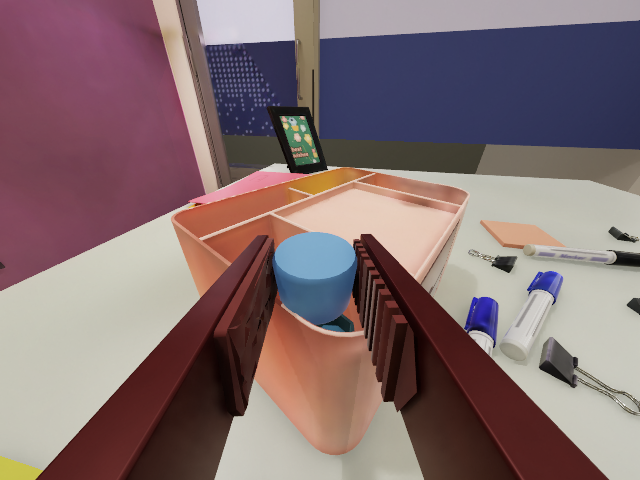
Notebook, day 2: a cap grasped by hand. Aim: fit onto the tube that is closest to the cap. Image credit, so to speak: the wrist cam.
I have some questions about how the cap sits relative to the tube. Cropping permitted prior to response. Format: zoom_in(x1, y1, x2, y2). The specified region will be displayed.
zoom_in(210, 200, 400, 390)
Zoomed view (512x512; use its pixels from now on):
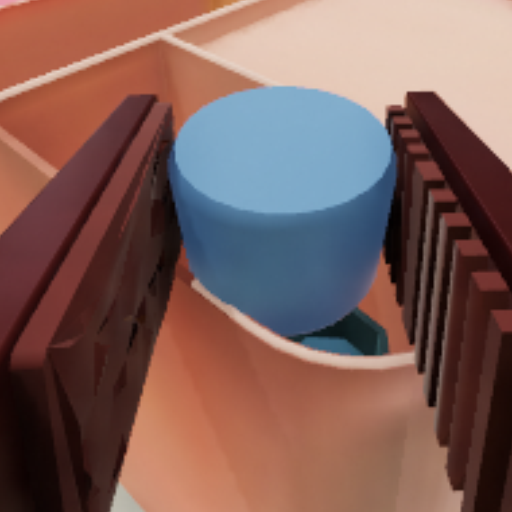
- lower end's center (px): [284, 261]
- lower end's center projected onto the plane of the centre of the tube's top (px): [284, 351]
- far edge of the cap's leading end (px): [289, 200]
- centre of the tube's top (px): [328, 349]
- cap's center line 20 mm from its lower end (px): [283, 146]
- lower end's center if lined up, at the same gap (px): [334, 259]
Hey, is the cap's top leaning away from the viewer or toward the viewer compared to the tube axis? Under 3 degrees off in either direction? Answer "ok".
ok
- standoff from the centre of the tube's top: 19.7 mm
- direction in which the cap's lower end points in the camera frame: [-0.01, 0.85, 0.53]
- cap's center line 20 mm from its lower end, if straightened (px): [284, 144]
